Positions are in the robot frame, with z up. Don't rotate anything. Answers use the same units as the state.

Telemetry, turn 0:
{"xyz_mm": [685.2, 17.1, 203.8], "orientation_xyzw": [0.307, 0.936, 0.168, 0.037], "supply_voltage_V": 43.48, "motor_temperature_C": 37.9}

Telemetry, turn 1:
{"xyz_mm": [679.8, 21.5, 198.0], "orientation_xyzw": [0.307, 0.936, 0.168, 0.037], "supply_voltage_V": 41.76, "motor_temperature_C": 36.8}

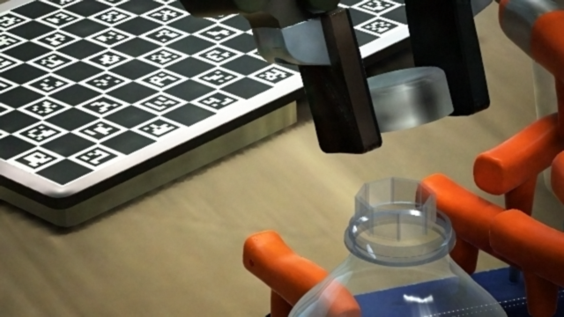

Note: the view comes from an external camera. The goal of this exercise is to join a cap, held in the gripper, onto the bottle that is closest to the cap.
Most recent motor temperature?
36.8 C
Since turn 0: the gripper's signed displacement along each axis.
[-5.4, 4.4, -5.8]
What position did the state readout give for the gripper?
[679.8, 21.5, 198.0]
